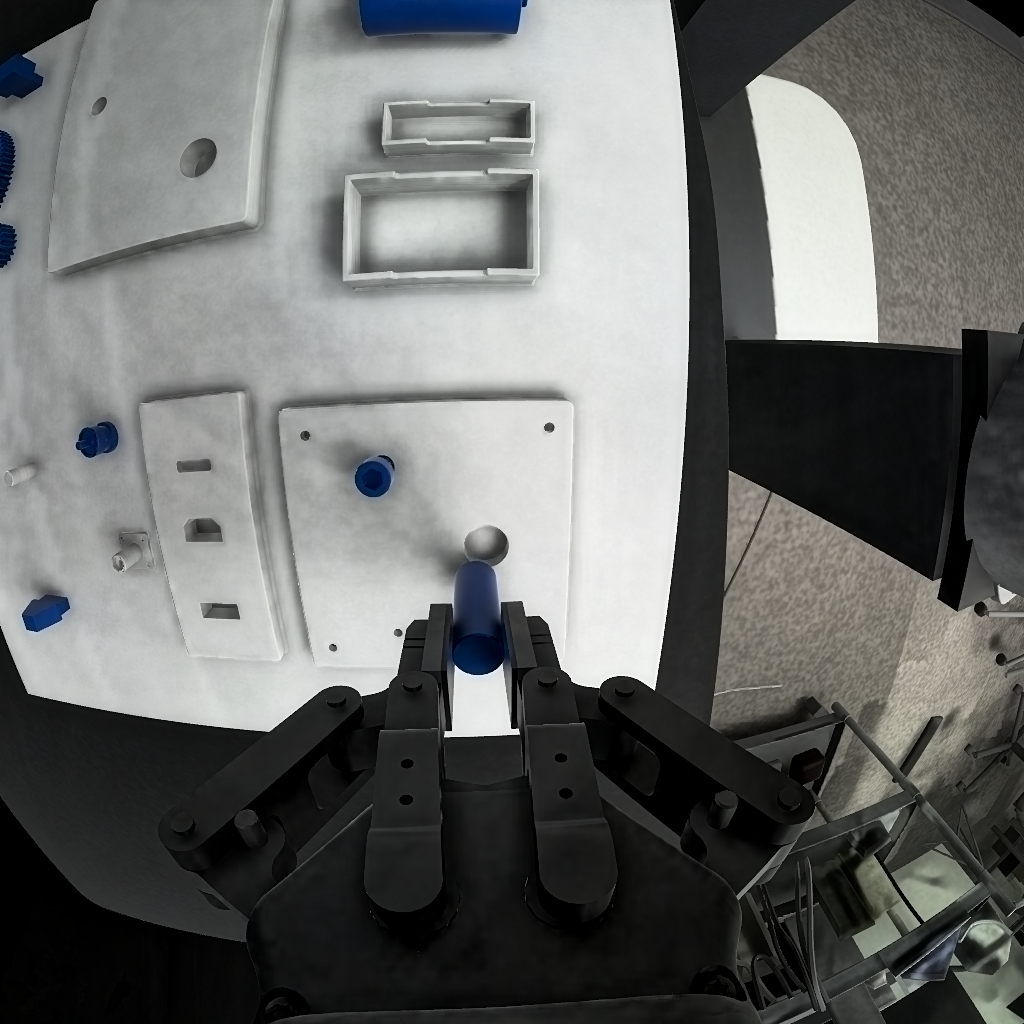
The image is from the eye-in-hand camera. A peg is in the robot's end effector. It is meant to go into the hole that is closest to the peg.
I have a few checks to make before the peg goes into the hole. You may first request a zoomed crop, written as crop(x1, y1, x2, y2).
crop(350, 510, 570, 730)
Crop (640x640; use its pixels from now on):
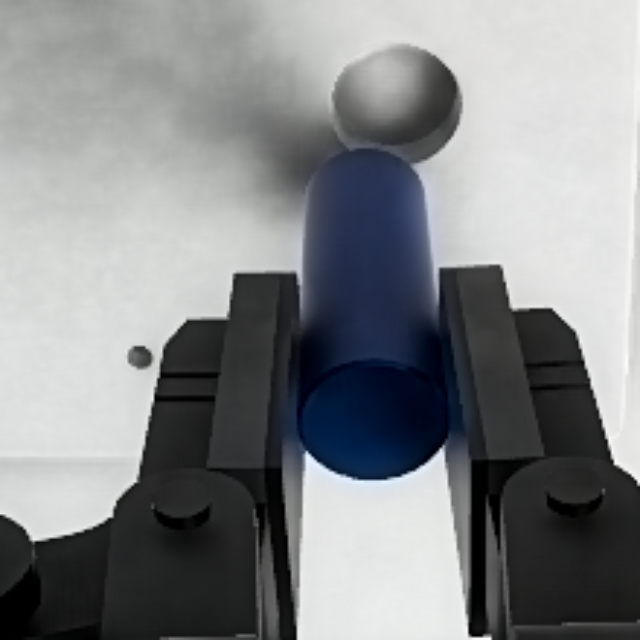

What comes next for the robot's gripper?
Tilt the peg's rear end 4° nearer to the camera, pivoting on its leading end. Move the peg 4.8 mm to the right and 11.5 mm nearer to the camera. Then push it straight in.
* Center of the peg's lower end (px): (365,200)
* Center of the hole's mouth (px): (395,106)
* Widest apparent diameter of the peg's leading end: 121 px
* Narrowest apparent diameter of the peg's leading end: 106 px
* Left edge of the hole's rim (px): (330,110)
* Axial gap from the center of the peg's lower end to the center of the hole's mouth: 4.3 mm
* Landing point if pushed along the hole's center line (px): (364,187)
